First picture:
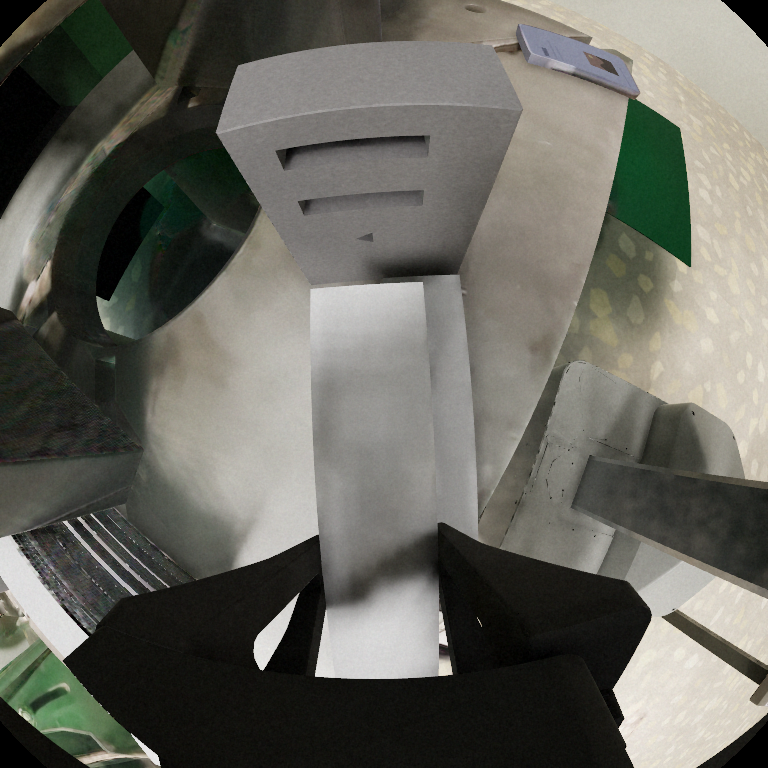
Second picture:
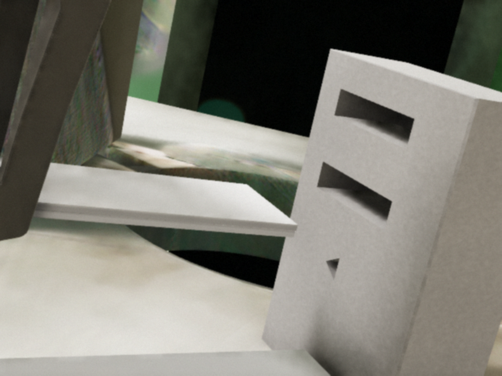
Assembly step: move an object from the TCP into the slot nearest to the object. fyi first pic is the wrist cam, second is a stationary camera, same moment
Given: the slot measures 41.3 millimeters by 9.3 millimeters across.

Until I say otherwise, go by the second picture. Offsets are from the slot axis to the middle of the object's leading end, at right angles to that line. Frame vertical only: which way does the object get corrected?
Toward the top
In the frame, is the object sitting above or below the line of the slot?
Below
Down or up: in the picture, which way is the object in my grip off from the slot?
down
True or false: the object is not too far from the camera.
False
